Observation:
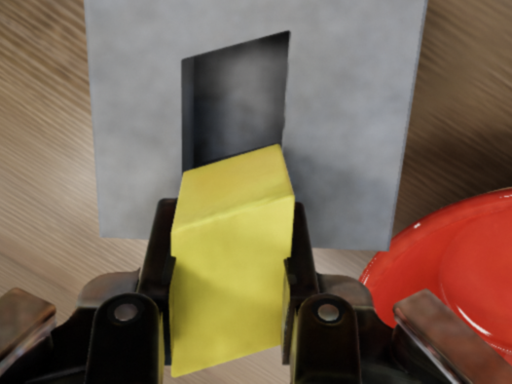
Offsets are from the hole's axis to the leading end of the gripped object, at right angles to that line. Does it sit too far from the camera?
Yes.
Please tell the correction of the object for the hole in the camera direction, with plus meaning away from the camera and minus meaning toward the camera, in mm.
-30.4 mm
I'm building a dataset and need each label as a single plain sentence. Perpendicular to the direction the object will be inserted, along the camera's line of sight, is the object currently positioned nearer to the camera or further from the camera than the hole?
It is positioned further from the camera.
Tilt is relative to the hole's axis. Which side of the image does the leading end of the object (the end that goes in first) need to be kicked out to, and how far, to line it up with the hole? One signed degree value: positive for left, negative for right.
-4°
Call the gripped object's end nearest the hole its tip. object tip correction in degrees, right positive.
4
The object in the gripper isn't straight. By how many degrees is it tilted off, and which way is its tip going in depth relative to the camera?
5°, tip away from the camera
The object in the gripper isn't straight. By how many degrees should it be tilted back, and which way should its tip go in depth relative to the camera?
5°, tip toward the camera
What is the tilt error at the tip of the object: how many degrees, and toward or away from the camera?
5° away from the camera
